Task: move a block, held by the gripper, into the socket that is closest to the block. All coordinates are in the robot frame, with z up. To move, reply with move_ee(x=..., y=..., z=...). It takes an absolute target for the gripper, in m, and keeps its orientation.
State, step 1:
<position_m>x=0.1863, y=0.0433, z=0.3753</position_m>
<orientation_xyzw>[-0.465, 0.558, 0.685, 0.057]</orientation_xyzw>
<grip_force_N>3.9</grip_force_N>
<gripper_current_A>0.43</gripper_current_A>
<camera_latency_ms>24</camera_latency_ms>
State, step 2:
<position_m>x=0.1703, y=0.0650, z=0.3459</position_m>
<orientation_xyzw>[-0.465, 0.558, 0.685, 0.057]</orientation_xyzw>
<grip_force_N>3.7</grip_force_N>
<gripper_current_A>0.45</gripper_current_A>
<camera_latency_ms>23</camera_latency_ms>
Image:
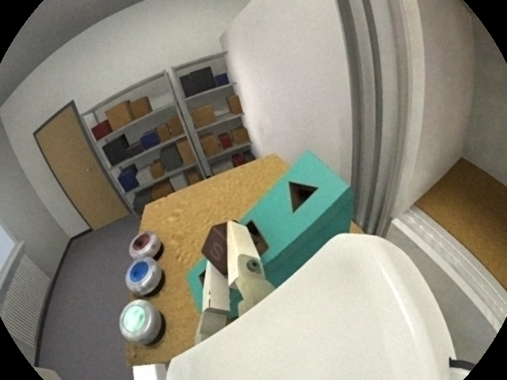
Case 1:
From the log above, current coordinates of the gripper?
x=0.1703, y=0.0650, z=0.3459

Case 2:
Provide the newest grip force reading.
3.7 N

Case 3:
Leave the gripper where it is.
move_ee(x=0.1703, y=0.0650, z=0.3459)

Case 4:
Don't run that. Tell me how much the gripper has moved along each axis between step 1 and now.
x=-0.0160, y=0.0217, z=-0.0294
